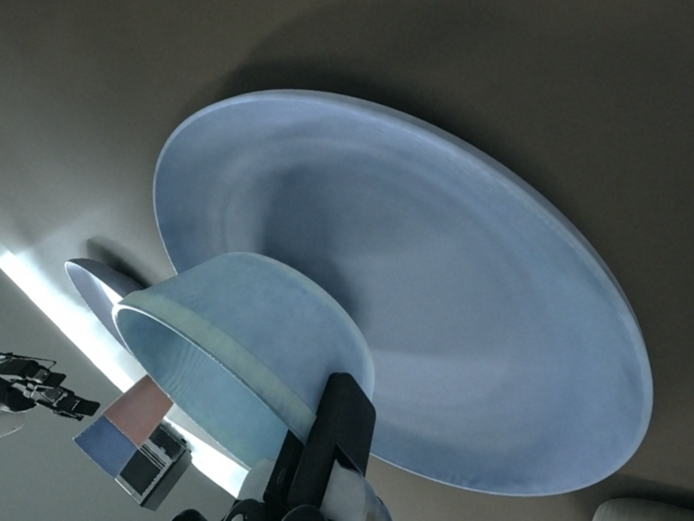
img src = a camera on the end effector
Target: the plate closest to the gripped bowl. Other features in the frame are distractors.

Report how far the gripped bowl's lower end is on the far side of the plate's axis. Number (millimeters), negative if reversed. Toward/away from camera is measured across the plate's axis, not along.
8.8
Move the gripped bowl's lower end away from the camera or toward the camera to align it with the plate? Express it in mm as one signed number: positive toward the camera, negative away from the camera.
8.8
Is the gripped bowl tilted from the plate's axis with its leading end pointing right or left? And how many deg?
0°
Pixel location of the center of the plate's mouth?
(323, 334)
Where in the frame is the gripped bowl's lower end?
(288, 324)
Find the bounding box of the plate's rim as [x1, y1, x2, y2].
[157, 101, 640, 490]
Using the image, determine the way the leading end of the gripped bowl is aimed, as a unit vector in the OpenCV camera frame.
[0.52, -0.55, 0.65]
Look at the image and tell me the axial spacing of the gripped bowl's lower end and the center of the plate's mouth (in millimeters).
2.7
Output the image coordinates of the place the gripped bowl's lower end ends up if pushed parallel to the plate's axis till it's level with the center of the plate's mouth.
(291, 320)
